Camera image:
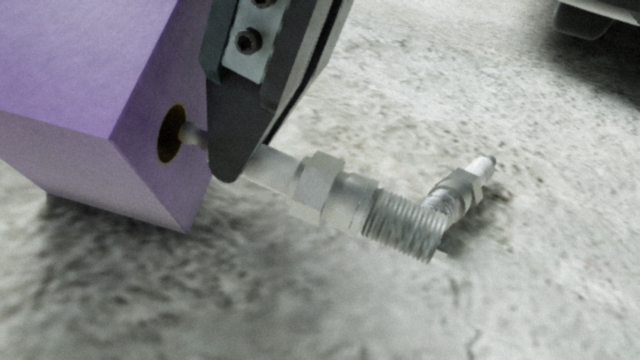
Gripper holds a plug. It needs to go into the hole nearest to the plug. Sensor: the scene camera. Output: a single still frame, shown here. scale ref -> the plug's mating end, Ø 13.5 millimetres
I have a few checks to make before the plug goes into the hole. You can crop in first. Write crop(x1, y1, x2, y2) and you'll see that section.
crop(70, 30, 370, 330)
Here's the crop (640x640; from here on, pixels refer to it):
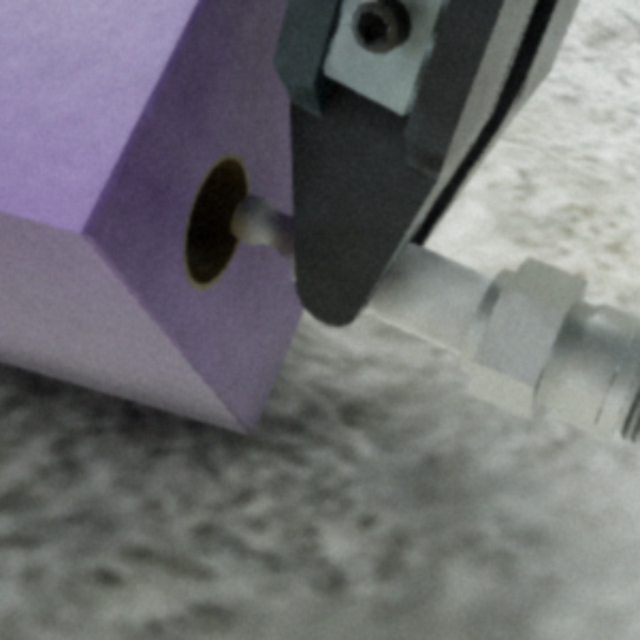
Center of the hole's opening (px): (218, 221)
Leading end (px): (243, 215)
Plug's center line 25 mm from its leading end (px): (418, 290)
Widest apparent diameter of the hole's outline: 130 px
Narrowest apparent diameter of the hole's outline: 52 px
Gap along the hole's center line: 1.4 mm
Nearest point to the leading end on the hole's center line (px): (228, 224)
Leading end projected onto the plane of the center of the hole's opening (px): (232, 212)
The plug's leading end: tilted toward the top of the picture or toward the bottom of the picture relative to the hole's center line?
Up
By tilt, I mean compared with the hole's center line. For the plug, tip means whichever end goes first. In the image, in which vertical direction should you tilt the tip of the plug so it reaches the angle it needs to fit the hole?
Down
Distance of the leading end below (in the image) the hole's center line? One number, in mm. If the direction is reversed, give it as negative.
-1.6
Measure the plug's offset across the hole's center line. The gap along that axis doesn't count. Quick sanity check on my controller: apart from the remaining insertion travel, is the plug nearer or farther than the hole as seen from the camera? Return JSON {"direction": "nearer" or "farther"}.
{"direction": "farther"}
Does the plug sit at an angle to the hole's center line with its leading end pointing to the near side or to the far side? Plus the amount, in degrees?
2 degrees to the far side
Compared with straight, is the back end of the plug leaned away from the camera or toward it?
Toward the camera
